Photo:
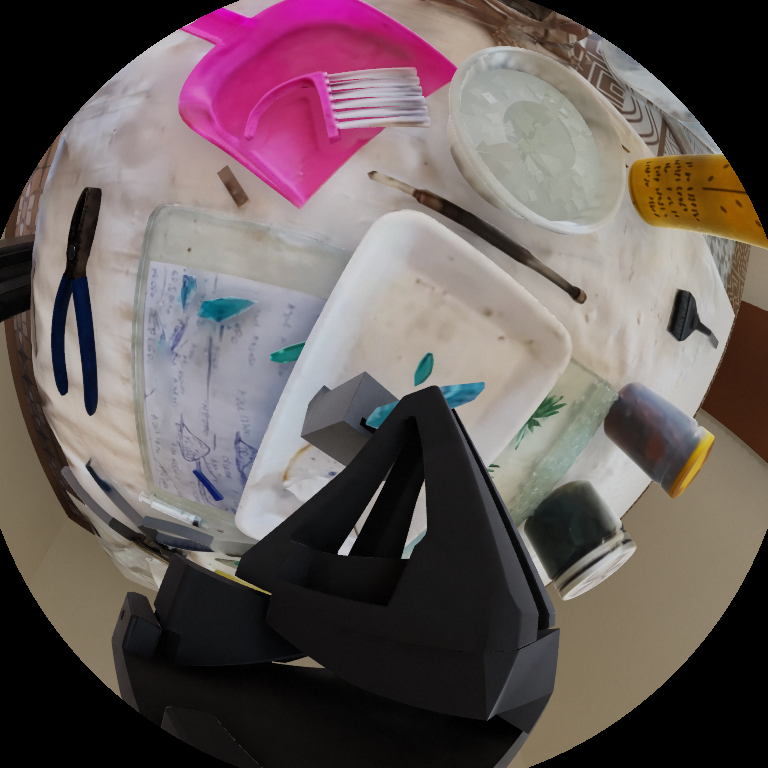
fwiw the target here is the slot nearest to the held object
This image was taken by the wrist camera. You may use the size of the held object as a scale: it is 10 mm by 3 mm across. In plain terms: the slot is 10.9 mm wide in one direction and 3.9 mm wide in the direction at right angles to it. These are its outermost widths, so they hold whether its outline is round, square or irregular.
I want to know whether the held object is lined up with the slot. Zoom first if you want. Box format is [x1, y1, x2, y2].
[320, 370, 420, 470]
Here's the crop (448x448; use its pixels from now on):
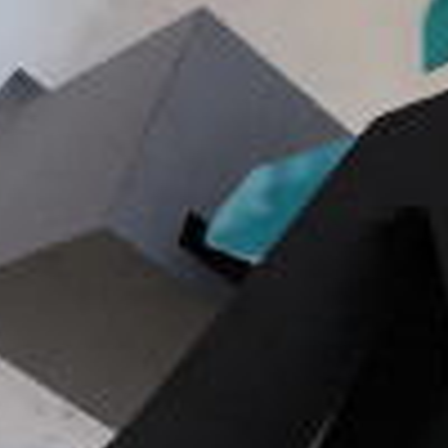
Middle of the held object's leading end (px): (213, 236)
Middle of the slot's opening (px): (225, 258)
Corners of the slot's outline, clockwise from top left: (190, 209), (272, 271), (260, 304), (176, 243)
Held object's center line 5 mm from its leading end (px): (254, 224)
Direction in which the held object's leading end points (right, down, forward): [-0.78, 0.30, 0.55]
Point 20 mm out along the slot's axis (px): (375, 210)
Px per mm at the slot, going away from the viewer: 8.0
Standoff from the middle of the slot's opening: 2 mm
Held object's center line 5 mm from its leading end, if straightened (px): (247, 224)
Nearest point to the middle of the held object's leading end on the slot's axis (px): (237, 254)
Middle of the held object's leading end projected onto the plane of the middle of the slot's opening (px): (201, 240)

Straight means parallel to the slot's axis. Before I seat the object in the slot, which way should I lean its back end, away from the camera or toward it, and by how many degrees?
Toward the camera, by 11 degrees.
